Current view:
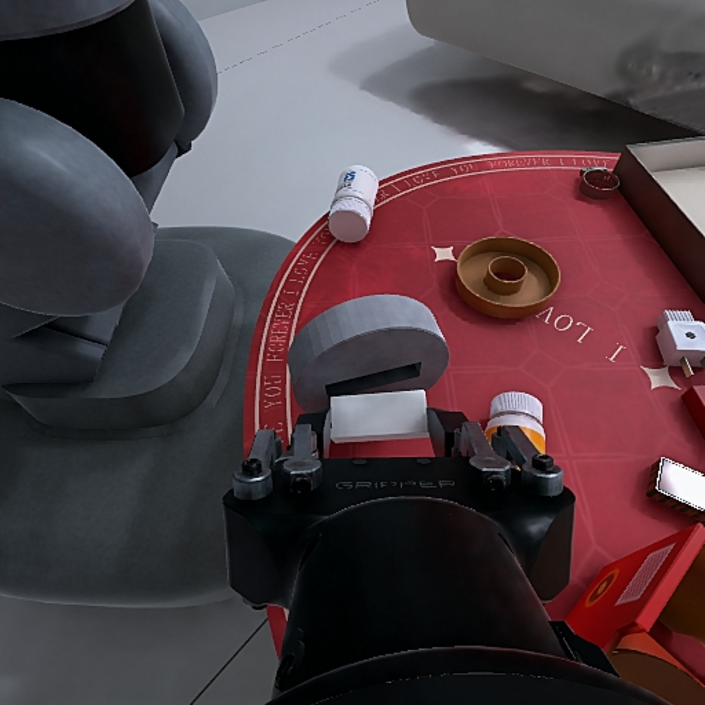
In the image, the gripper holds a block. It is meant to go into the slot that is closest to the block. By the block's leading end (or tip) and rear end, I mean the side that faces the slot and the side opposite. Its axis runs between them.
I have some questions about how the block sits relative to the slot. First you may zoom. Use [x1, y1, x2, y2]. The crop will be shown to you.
[270, 310, 450, 490]
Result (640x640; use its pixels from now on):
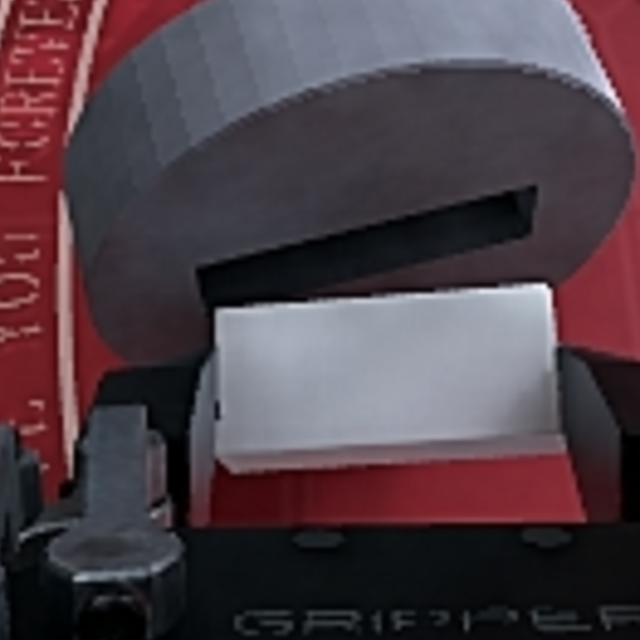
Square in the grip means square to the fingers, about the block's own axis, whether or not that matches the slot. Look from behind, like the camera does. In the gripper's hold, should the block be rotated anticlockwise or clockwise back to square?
It should be rotated clockwise by 10.2 degrees.
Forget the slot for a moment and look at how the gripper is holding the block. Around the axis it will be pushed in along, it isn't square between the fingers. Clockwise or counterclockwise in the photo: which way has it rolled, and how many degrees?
counterclockwise, 10.2 degrees
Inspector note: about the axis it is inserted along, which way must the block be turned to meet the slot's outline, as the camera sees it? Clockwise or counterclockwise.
clockwise
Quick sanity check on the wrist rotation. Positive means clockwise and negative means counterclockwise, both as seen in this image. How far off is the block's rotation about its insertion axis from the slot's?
-10.3°
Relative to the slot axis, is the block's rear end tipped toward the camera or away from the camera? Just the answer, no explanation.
away
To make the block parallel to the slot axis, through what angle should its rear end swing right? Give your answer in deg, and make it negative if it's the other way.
15.8
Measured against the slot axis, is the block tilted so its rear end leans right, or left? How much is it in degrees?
left, 15.8 degrees
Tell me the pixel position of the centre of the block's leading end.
(383, 307)
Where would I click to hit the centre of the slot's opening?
(369, 251)
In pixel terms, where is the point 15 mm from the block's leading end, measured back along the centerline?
(387, 404)
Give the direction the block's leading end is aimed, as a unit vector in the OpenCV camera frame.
[-0.01, -0.91, 0.42]
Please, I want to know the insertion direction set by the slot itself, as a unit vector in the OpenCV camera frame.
[-0.25, -0.78, 0.57]
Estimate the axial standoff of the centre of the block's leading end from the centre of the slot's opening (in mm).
10.2 mm
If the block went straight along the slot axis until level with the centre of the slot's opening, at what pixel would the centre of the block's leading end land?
(365, 251)
